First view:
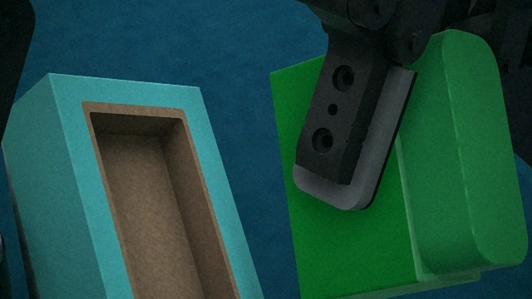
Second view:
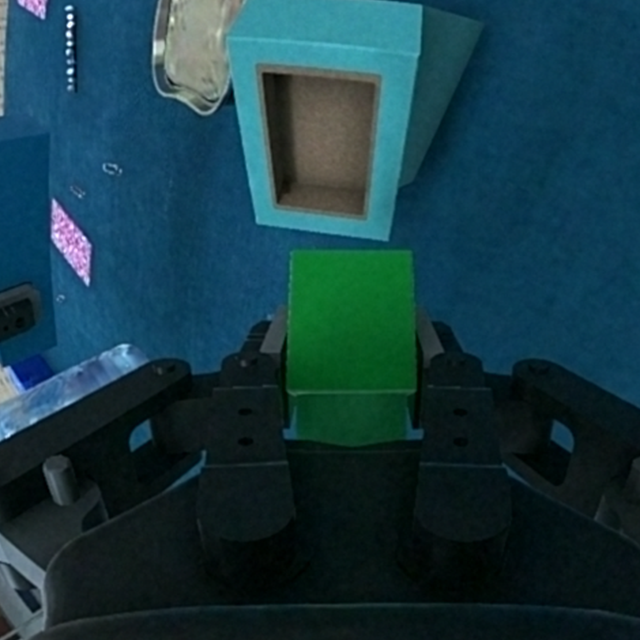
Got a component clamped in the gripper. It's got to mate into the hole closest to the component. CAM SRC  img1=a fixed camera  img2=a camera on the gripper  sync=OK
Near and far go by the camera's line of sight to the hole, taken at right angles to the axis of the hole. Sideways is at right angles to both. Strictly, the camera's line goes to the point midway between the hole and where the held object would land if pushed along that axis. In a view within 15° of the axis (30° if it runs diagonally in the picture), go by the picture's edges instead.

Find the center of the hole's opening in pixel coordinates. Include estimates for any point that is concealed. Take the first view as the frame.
(166, 217)

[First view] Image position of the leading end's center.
(319, 189)

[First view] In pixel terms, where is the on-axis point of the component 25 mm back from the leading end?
(396, 169)

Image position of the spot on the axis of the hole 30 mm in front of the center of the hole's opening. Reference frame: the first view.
(231, 171)

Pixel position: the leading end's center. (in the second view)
(351, 283)

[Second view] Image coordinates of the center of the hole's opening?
(318, 152)

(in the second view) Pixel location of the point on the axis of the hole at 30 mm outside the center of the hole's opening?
(302, 222)

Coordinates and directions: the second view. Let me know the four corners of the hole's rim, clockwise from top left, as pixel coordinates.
(261, 71), (375, 82), (363, 215), (276, 204)

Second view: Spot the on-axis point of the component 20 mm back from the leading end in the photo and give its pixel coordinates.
(351, 347)

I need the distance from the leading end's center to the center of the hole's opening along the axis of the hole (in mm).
42.7

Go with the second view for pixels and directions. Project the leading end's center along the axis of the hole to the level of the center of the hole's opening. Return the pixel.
(366, 179)

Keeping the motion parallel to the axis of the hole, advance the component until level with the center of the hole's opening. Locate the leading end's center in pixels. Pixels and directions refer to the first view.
(222, 252)

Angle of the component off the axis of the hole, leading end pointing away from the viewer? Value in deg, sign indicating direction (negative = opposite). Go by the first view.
-2

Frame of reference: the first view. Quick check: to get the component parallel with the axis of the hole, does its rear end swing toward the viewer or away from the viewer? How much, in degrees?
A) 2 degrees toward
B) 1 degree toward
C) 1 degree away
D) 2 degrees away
A

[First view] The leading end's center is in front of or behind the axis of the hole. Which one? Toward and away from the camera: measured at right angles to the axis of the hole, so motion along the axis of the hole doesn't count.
Behind

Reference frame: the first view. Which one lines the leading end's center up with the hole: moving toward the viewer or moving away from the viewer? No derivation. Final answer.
Toward

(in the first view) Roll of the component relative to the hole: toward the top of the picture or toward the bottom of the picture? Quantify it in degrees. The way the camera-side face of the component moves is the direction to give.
1 degree down

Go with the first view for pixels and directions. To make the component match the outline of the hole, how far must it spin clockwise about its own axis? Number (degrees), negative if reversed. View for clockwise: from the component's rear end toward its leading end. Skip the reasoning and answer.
1

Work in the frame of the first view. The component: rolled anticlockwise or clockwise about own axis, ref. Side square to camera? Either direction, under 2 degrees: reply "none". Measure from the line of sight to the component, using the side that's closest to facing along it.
Clockwise

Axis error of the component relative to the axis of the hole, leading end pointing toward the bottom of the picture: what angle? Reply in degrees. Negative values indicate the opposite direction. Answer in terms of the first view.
-15

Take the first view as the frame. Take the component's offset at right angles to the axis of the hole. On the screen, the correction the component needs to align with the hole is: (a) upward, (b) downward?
(a) upward

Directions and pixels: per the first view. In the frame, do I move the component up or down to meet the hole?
up

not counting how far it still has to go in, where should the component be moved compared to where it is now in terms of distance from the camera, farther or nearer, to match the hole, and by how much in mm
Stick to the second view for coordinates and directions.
nearer, 9.2 mm

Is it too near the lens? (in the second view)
No

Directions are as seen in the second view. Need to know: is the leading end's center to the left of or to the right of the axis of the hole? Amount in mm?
18.3 mm right

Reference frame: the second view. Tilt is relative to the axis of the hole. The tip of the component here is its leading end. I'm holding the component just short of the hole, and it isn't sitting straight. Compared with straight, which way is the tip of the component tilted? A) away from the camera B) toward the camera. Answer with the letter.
B

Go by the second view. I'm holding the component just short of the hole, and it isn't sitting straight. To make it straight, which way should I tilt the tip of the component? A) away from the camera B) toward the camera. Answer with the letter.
A
